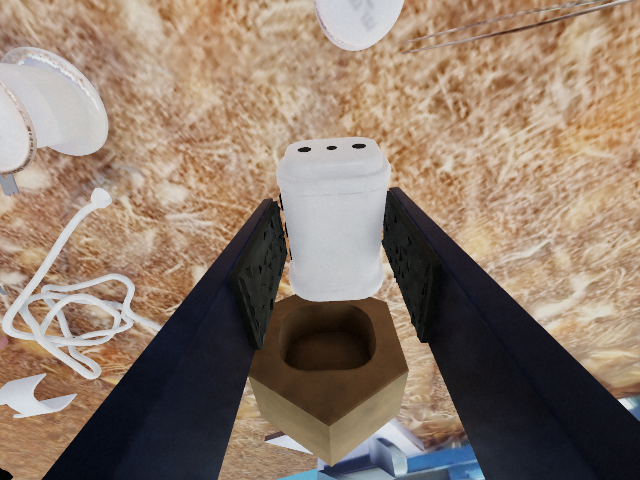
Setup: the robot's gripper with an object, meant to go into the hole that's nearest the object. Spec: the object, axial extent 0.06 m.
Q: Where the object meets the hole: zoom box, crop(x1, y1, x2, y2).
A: crop(190, 90, 530, 430)
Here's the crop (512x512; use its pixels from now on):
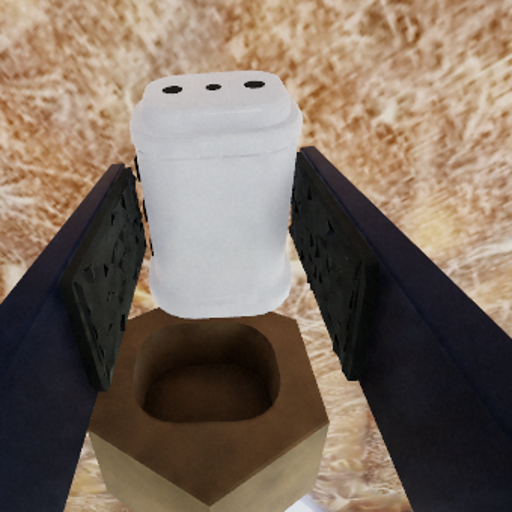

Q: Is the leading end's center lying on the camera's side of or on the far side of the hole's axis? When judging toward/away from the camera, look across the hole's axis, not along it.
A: Far side

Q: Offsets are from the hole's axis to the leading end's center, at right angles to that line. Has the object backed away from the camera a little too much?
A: Yes

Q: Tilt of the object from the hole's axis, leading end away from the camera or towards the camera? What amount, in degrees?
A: 9° away

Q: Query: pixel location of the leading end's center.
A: (219, 274)

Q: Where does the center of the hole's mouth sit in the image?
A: (205, 365)

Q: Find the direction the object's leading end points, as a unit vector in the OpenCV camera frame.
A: [0.06, 0.77, 0.64]

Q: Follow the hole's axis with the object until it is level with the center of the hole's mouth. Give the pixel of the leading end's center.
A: (220, 333)

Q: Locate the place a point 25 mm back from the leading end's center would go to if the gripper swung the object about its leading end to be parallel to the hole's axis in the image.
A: (217, 204)
